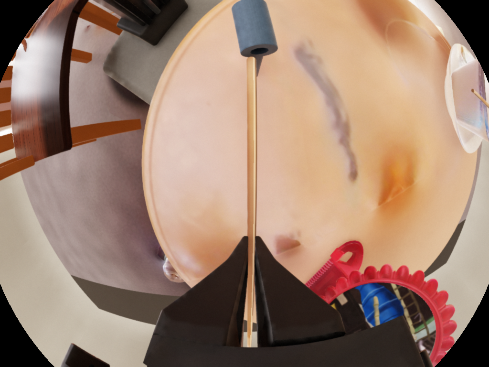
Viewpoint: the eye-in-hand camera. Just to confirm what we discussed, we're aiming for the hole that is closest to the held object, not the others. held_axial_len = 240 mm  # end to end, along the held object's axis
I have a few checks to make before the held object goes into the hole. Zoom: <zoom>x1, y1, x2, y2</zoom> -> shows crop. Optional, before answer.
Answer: <zoom>200, 30, 300, 130</zoom>
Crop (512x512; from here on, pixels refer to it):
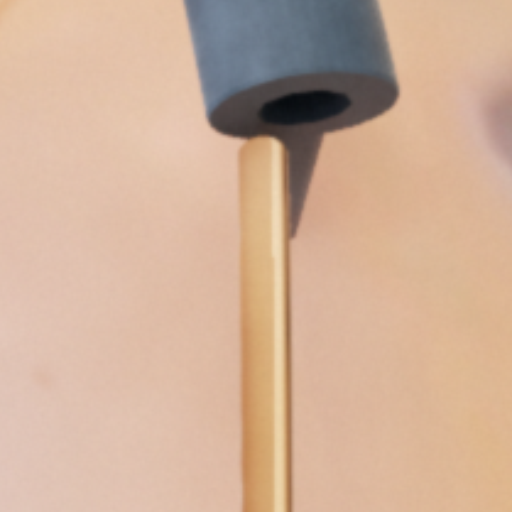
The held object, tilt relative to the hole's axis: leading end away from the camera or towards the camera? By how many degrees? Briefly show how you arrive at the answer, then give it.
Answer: If it were straight, the held object would be seen about 71° from end-on
It's seen about 60° from end-on
Its back end leans 71 - 60 = 11° towards the camera, so its leading end points away from the camera
=> away, 11°
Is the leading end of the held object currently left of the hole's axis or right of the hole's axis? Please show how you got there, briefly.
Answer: Leading end at (262, 145), hole at (304, 108)
Gap along the axis ≈ 1.8 mm
Pushed straight in, it lands at (260, 131)
Its miss has a component of 47.6 px left
Scale that way ≈ 8.96 px/mm
Offset = 47.6 / 8.96 = 5.3 mm
=> left
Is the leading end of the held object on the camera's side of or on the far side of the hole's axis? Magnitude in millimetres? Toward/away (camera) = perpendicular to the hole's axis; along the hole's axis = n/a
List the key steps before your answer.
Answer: Leading end at (262, 145), hole at (304, 108)
Gap along the axis ≈ 1.8 mm
Pushed straight in, it lands at (260, 131)
Its miss has a component of 16.2 px away from the camera
Scale that way ≈ 2.84 px/mm
Offset = 16.2 / 2.84 = 5.7 mm
=> far side, 5.7 mm
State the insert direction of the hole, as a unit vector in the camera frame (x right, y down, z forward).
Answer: [-0.17, -0.93, -0.34]
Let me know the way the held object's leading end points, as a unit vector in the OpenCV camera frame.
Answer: [0.00, -0.99, -0.17]
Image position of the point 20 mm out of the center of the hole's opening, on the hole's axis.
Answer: (335, 273)
